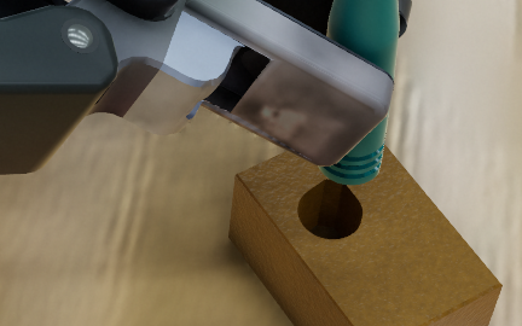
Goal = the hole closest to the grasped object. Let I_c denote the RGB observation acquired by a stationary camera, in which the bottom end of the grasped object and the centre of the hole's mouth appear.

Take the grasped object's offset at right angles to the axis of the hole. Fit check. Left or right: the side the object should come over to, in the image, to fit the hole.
Left
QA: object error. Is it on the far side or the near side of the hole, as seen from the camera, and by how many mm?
Near side, 7.2 mm
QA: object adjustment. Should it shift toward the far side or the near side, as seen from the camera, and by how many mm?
Far side, 7.2 mm
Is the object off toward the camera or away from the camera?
toward the camera
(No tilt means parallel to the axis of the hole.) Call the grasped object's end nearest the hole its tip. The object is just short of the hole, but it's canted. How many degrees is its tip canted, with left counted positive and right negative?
-3°
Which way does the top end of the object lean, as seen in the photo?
Left
